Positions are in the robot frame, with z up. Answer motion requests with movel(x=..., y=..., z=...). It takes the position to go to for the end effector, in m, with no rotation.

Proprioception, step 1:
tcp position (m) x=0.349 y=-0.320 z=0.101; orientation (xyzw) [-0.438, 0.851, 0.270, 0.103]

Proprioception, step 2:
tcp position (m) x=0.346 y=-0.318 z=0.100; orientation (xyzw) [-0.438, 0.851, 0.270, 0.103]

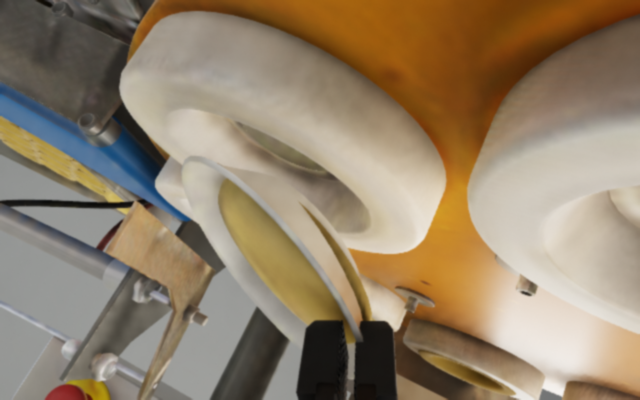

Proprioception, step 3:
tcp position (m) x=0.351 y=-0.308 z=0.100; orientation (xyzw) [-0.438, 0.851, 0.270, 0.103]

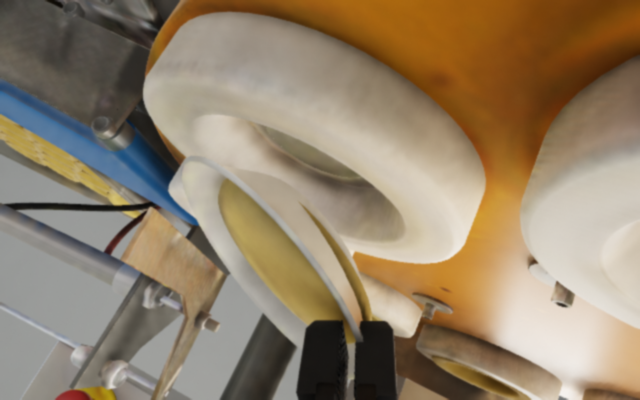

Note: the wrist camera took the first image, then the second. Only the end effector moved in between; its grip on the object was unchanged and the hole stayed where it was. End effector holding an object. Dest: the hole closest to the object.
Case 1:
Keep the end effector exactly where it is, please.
movel(x=0.351, y=-0.308, z=0.100)
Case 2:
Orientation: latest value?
[-0.438, 0.851, 0.270, 0.103]
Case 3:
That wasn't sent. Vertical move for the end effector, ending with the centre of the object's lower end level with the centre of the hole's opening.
movel(x=0.351, y=-0.308, z=0.085)
